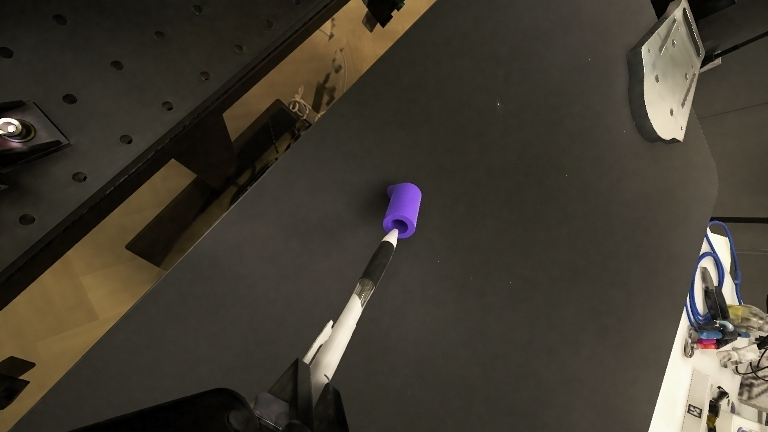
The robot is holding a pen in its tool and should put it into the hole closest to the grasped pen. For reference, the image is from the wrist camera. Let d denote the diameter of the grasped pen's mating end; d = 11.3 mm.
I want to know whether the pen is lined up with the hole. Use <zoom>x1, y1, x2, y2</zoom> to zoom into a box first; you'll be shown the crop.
<zoom>340, 180, 440, 280</zoom>
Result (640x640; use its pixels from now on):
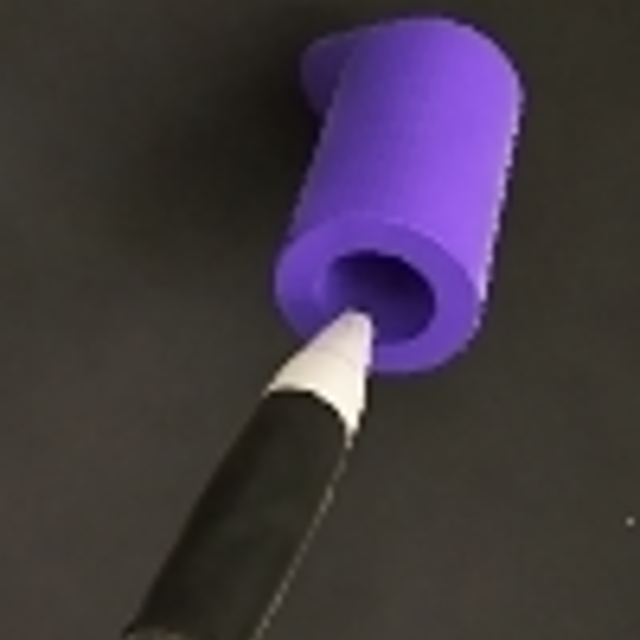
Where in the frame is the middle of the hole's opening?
(375, 298)
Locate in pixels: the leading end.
(356, 323)
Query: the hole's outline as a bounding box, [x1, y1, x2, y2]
[315, 251, 436, 343]
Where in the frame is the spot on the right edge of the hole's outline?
(435, 315)
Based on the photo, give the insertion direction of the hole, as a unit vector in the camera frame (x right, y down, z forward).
[0.22, -0.63, 0.74]
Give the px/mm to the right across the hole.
8.9
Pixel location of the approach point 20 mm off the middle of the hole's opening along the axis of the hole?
(341, 425)
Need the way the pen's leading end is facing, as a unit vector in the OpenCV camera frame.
[0.34, -0.53, 0.77]
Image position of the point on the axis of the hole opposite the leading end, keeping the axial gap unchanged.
(371, 313)
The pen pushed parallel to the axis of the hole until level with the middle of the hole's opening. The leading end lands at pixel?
(360, 309)
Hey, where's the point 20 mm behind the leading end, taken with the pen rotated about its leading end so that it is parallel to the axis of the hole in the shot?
(321, 453)
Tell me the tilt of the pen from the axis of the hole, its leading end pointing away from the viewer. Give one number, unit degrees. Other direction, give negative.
4
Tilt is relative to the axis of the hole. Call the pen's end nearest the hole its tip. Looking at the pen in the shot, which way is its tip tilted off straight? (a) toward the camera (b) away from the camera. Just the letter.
b
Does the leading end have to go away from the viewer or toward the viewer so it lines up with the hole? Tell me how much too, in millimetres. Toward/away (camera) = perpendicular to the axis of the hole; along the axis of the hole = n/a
2.2 mm toward
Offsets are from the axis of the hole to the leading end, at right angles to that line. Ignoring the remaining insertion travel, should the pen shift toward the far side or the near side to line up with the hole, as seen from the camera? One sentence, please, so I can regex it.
It should shift toward the near side.
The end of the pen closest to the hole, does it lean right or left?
It leans right.
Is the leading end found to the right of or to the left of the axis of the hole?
Left
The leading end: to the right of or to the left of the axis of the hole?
Left
